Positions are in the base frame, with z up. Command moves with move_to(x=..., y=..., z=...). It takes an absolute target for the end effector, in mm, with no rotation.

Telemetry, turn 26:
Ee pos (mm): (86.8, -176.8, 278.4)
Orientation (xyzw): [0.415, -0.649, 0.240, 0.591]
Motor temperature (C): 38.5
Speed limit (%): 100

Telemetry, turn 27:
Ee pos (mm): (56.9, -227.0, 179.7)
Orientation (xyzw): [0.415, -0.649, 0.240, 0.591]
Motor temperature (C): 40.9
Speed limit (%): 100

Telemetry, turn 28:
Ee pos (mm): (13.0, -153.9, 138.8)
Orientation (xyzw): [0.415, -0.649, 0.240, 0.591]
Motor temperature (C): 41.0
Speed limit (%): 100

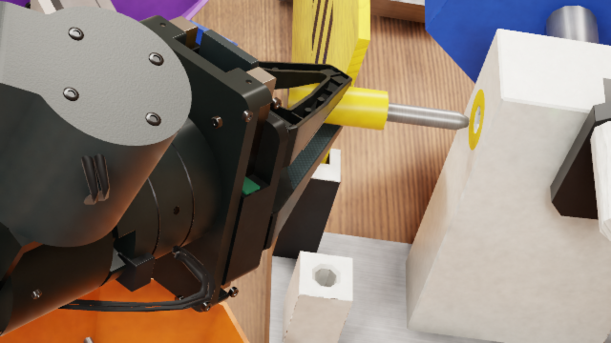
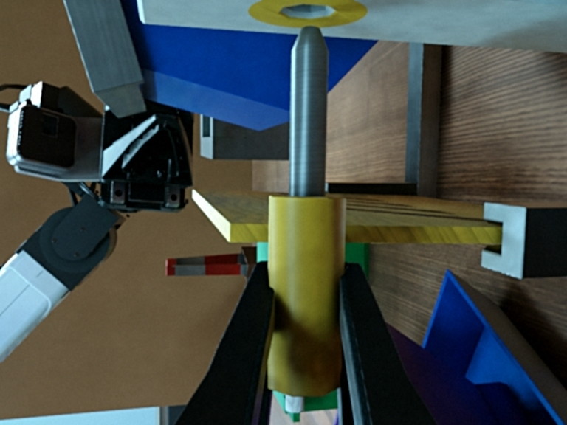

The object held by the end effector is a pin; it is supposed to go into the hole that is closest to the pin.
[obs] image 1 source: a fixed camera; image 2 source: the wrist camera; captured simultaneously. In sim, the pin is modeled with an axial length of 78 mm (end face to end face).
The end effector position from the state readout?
(13.0, -153.9, 138.8)
